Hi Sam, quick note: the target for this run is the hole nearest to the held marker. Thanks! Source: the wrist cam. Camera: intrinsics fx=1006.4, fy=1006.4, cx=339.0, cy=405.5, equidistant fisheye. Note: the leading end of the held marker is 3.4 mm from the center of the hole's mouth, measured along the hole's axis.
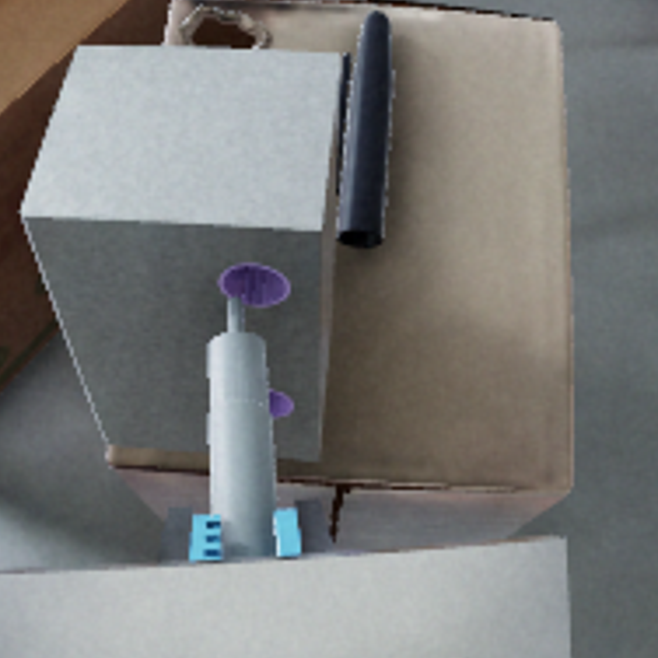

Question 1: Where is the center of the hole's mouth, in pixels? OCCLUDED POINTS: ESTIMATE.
(254, 285)
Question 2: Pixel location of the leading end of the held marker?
(234, 297)
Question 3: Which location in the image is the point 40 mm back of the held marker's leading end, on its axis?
(246, 525)
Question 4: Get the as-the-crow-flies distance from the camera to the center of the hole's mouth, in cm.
16.8 cm
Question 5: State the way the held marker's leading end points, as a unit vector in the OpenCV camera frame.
[-0.09, -0.88, 0.47]
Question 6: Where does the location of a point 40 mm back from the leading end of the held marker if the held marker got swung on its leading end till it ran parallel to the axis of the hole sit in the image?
(201, 524)
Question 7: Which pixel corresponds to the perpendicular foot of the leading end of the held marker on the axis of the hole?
(252, 302)
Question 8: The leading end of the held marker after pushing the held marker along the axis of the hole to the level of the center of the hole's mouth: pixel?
(237, 280)
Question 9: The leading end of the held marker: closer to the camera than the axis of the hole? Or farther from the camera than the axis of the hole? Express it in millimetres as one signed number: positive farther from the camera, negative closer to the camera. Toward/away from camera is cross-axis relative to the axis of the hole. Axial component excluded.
-1
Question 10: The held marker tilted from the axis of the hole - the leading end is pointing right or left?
left
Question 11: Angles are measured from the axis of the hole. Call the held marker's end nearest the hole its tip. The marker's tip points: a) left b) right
a
